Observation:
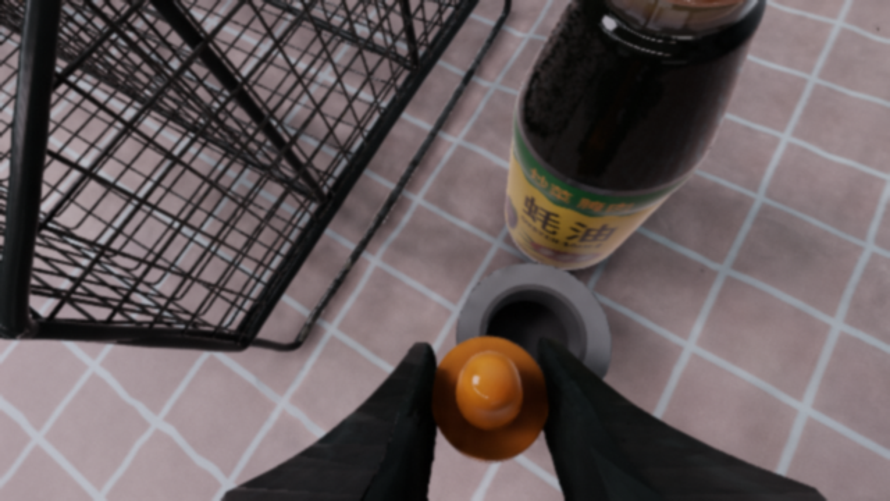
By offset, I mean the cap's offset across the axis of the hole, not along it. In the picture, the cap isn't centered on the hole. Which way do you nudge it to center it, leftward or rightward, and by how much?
Rightward, 16 mm
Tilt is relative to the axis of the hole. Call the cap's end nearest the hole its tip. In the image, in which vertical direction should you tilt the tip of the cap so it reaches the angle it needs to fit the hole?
Up
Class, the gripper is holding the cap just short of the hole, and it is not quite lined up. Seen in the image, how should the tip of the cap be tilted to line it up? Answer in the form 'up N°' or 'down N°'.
up 9°
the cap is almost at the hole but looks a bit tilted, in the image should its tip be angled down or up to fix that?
its tip should be angled up.
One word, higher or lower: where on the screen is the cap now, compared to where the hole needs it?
lower
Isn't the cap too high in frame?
No
